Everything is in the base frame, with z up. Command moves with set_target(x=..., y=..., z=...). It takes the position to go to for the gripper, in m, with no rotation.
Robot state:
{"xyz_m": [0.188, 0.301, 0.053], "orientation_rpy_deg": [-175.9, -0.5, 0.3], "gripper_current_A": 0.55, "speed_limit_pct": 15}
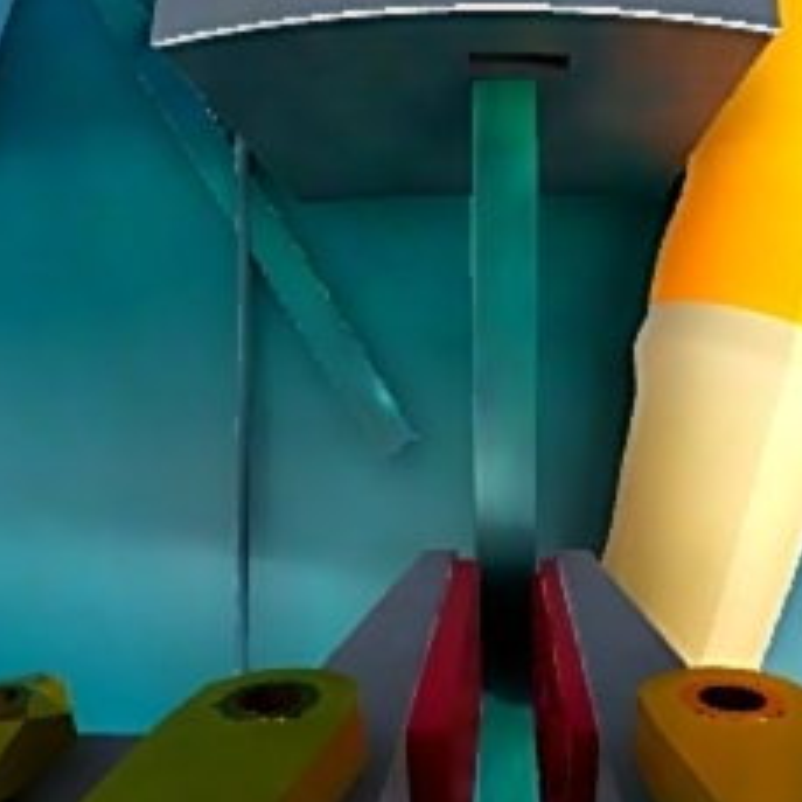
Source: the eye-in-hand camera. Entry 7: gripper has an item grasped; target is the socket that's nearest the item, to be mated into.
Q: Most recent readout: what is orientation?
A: [-175.9, -0.5, 0.3]
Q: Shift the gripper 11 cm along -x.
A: set_target(x=0.078, y=0.301, z=0.053)
